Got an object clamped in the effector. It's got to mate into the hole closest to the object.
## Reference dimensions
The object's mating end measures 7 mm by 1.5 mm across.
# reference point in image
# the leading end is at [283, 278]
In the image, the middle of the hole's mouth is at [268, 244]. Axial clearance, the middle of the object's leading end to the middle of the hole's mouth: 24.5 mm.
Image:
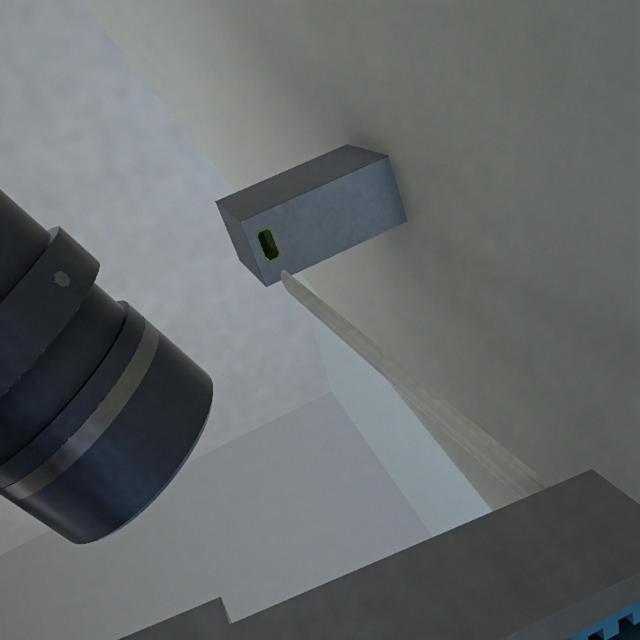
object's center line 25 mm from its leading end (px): [313, 304]
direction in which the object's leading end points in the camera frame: [-0.36, -0.32, 0.88]
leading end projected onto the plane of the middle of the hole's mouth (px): [261, 258]
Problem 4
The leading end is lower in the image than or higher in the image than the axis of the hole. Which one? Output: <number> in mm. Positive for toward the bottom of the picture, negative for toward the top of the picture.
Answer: 4.2
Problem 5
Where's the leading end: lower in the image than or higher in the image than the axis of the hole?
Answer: lower
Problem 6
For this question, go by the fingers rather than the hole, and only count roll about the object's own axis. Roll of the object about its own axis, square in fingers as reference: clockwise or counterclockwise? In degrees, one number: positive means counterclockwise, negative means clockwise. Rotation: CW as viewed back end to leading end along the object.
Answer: 1
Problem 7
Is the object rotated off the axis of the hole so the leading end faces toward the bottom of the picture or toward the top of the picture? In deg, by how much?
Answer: 0°
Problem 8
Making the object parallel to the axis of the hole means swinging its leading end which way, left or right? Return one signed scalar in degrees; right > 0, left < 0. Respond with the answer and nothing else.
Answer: 1
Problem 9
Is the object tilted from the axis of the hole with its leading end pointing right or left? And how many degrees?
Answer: 1° left
